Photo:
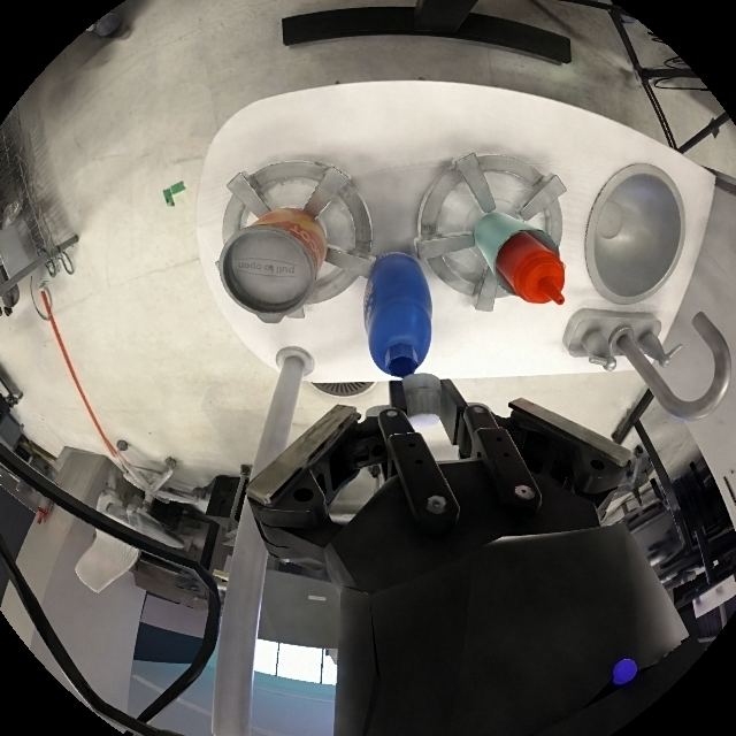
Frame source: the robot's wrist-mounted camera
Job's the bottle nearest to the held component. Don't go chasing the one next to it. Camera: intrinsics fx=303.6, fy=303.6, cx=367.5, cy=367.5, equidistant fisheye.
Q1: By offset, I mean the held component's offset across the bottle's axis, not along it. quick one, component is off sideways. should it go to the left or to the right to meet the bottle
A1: to the left
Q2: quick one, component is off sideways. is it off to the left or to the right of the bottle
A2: to the right
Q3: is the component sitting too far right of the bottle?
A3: yes
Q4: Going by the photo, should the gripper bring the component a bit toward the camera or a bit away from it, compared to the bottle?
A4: A bit toward the camera, 2 mm.
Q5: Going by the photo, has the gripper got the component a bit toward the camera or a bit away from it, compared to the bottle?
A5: A bit away from the camera, 2 mm.
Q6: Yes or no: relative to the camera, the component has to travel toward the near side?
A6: Yes
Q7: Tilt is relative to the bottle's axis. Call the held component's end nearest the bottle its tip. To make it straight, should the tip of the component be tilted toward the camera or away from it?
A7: The tip should be tilted 14.6° away from the camera.
